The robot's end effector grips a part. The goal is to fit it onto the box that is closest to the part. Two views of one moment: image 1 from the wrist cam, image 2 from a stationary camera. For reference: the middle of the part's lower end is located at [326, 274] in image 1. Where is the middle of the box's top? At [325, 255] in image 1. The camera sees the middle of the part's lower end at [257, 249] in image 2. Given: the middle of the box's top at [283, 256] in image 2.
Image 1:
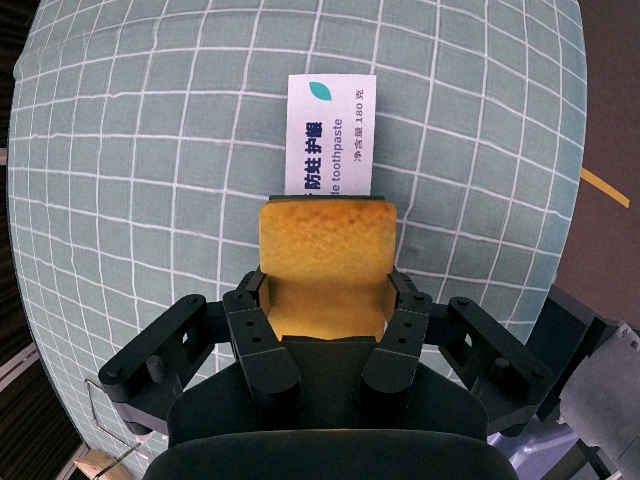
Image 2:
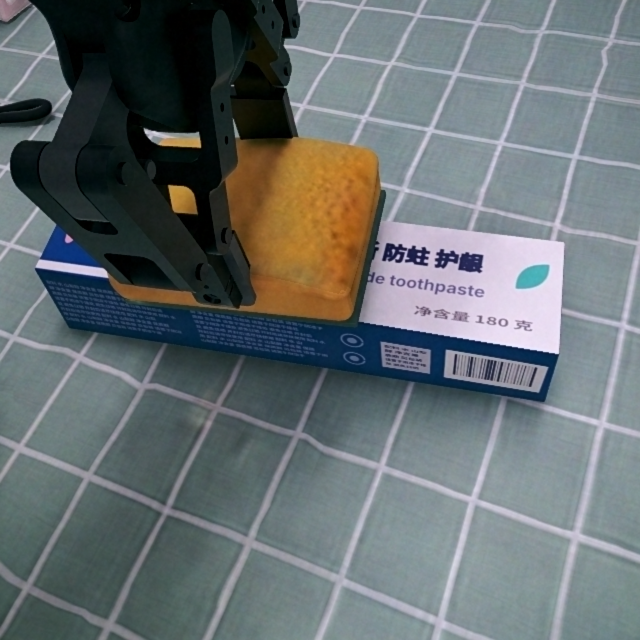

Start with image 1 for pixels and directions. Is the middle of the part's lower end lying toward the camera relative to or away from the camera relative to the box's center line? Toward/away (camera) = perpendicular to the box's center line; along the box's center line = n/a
Away
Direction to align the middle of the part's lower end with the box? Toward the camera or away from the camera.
Toward
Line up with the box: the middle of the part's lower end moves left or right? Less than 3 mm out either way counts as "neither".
neither
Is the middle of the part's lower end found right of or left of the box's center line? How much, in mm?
0 mm
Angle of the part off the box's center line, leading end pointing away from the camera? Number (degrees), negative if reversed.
-3
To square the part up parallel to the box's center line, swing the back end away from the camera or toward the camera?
Toward
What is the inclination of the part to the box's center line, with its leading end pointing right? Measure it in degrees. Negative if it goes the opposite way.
0
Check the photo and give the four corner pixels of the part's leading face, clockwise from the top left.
[268, 195], [383, 194], [373, 336], [279, 336]
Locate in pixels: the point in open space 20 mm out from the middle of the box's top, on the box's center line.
[325, 267]
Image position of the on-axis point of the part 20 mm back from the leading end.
[326, 288]
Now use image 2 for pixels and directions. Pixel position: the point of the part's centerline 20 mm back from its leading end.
[244, 218]
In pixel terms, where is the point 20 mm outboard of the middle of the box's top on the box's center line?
[274, 226]
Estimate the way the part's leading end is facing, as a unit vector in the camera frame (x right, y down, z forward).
[0.18, 0.51, 0.84]
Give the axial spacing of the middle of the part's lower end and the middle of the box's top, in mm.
4
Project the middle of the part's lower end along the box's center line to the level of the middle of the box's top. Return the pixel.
[259, 255]
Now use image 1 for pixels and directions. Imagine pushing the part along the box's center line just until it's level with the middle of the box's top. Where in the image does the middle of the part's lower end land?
[326, 271]
